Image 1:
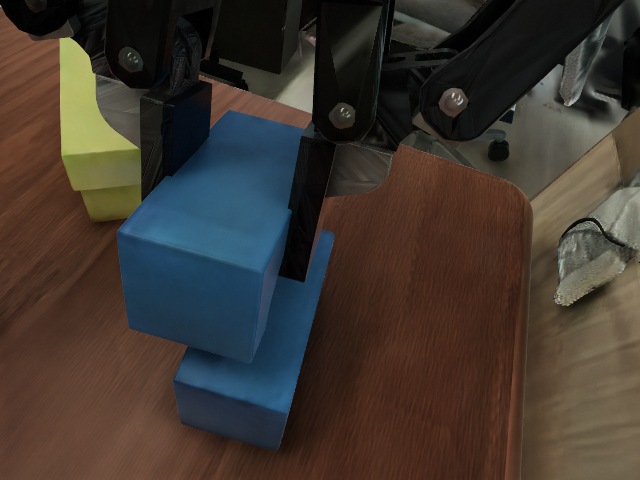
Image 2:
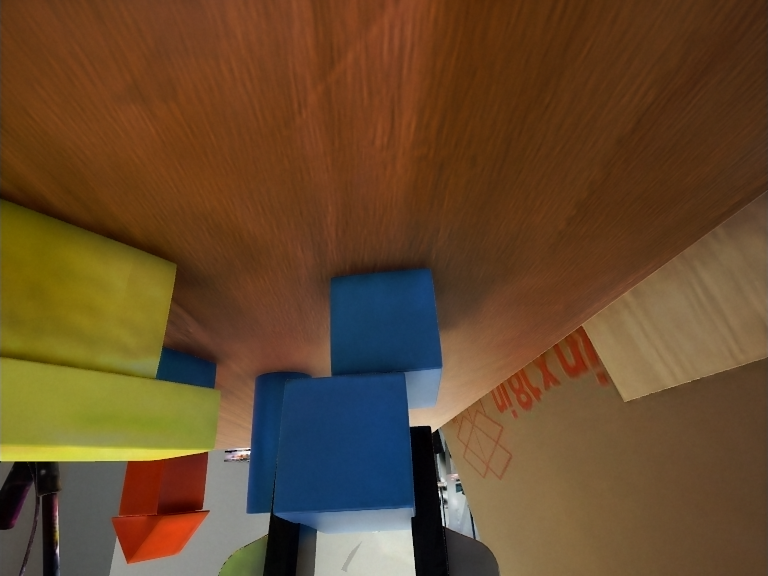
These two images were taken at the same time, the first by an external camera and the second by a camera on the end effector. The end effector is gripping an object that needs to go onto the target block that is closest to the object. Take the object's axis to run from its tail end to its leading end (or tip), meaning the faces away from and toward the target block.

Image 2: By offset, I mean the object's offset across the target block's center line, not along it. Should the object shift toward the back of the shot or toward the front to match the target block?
Toward the back
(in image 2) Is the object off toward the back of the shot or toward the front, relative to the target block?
Toward the front
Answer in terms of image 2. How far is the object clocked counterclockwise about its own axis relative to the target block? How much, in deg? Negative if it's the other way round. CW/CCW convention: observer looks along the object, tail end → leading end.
-1.2
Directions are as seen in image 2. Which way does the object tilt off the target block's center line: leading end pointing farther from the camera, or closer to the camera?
Farther
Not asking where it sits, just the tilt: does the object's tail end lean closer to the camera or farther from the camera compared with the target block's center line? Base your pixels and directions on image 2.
Closer
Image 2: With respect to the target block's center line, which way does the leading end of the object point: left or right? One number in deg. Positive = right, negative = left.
1.3
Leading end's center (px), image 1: (235, 262)
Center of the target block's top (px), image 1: (266, 295)
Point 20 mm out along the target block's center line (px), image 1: (271, 248)
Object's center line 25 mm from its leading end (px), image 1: (241, 186)
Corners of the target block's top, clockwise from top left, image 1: (249, 208), (337, 231), (289, 415), (169, 382)
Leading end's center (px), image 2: (359, 412)
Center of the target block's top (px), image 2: (393, 395)
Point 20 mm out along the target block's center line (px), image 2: (398, 464)
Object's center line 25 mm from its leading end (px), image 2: (359, 506)
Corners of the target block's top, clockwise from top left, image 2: (328, 377), (445, 367), (436, 407), (360, 413)
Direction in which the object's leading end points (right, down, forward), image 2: [-0.04, -0.83, 0.56]
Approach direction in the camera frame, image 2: [-0.06, -0.90, 0.43]
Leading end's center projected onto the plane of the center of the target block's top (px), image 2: (358, 395)
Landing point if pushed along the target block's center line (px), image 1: (234, 273)
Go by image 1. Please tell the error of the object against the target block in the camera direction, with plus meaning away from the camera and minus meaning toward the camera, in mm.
+6.8 mm
